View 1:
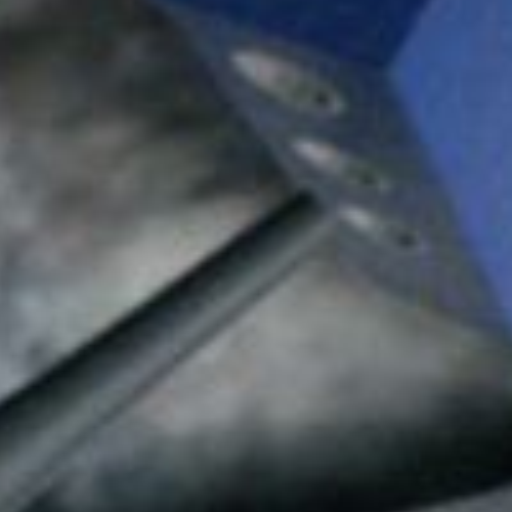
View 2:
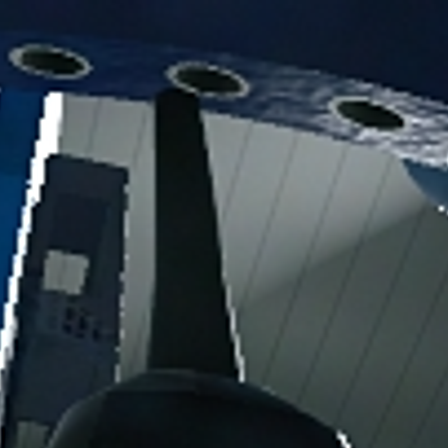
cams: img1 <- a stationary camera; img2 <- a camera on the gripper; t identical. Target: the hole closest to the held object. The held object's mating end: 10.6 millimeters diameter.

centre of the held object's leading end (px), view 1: (319, 212)
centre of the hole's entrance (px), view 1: (339, 165)
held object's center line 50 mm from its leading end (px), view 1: (15, 446)
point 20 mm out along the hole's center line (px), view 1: (258, 301)
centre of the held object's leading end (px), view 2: (176, 101)
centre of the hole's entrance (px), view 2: (208, 81)
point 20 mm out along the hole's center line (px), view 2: (190, 176)
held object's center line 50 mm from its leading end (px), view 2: (192, 332)
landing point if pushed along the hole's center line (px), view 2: (181, 75)
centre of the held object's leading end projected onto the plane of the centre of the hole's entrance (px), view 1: (342, 174)
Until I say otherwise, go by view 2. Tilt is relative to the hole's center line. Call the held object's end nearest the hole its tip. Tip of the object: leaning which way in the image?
Left
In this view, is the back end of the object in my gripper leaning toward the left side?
No
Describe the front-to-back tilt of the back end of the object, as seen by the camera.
Leaning toward the camera
